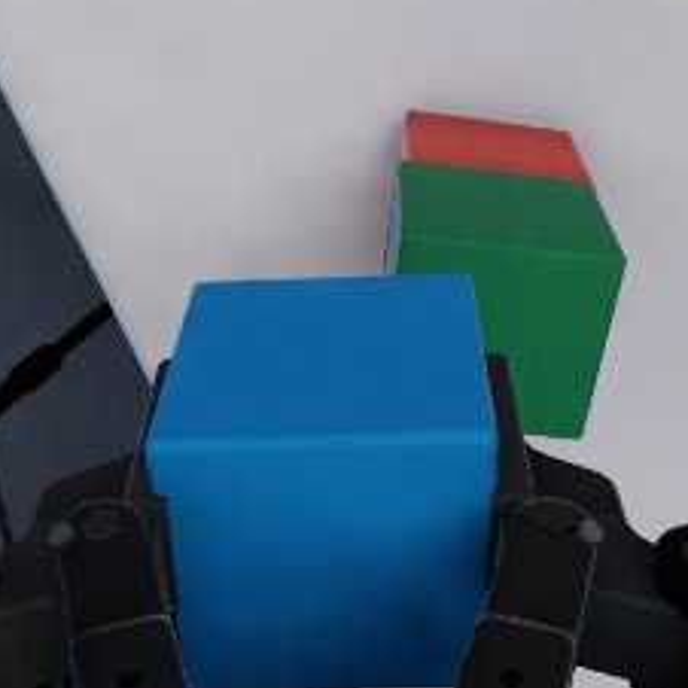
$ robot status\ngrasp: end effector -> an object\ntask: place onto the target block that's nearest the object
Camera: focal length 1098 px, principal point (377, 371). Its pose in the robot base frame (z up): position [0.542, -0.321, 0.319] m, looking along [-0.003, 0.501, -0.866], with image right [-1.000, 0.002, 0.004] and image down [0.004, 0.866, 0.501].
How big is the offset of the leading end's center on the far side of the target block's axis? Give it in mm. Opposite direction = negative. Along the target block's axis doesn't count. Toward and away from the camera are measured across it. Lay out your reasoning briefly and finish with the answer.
Leading end at (339, 394), target block at (498, 344)
Gap along the axis ≈ 44.9 mm
Pushed straight on, it lands at (345, 289)
Its miss has a component of 68.0 px toward the camera
Scale that way ≈ 3.96 px/mm
Offset = 68.0 / 3.96 = 17.2 mm
Answer: -17.2

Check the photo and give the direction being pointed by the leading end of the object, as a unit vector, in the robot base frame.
[0.00, -0.04, -1.00]

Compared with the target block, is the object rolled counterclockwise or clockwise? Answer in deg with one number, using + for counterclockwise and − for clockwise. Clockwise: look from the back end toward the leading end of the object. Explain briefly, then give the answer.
Across its leading end, its midline runs from (209, 399) to (470, 390)
Matched to the target block, that would run from (208, 381) to (469, 407)
So it's rolled about 9° counterclockwise
Answer: 9

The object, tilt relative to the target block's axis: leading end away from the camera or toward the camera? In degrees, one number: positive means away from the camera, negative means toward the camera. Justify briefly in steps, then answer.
If it were straight, the object would be seen about 31° from end-on
It's seen about 33° from end-on
Its back end leans 33 - 31 = 2° away from the camera, so its leading end points toward the camera
Answer: -2

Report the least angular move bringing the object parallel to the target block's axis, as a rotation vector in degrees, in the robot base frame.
[2, 0, 0]

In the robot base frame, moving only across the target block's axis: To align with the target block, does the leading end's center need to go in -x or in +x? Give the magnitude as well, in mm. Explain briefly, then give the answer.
Move right ≈ 33.2 mm, along [-1.00, -0.10, 0.00]
Move away from the camera ≈ 17.2 mm, along [-0.10, 1.00, 0.00]
x: 33.2 × -1.0 + 17.2 × -0.1 = -34.9 mm
Answer: -x, 34.9 mm

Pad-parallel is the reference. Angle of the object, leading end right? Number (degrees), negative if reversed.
1

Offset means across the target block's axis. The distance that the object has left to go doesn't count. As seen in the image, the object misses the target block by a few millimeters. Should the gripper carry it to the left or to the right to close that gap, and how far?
To the right, 33.2 mm

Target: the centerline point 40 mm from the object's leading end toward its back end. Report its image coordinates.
(332, 536)

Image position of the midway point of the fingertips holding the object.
(334, 392)

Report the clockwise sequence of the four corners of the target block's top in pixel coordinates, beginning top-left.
(403, 233), (630, 258), (582, 443), (376, 423)

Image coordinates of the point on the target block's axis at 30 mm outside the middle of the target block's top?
(512, 414)

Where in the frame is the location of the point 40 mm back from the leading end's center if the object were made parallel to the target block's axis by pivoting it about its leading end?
(333, 529)
